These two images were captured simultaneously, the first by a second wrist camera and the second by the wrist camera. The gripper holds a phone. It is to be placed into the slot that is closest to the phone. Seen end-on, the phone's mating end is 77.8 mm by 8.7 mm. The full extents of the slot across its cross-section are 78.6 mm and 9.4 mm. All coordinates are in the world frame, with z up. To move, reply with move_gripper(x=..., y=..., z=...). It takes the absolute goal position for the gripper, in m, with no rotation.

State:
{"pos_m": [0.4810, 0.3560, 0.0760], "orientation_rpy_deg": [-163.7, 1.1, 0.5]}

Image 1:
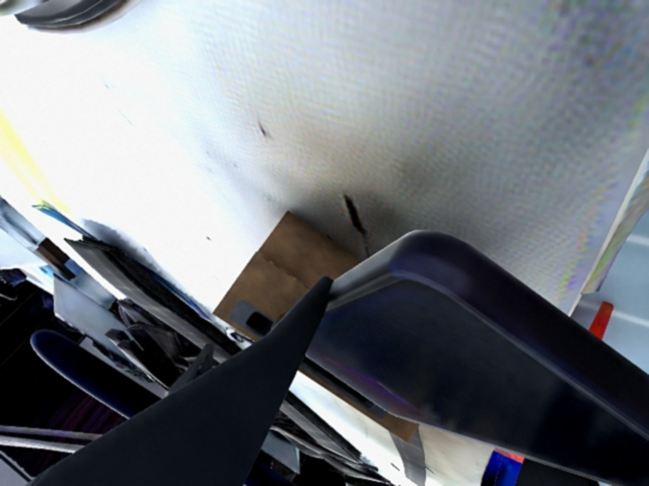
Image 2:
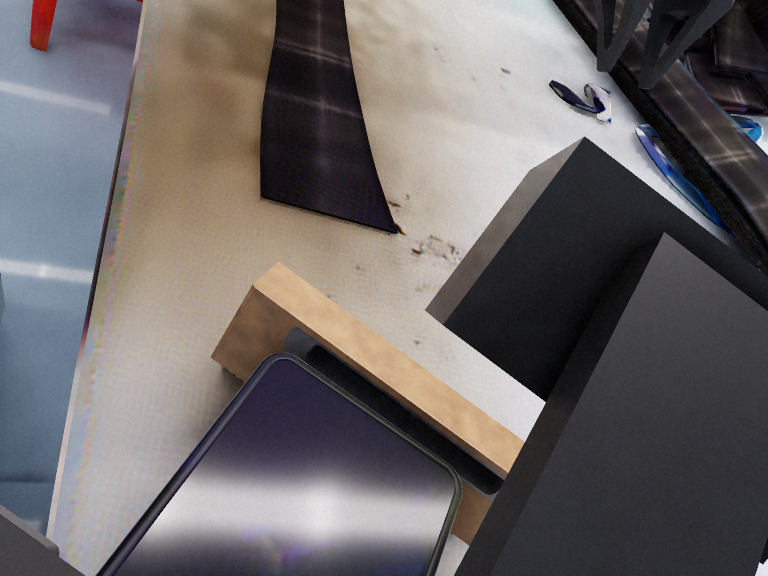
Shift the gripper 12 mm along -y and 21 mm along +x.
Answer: move_gripper(x=0.5020, y=0.3440, z=0.0760)
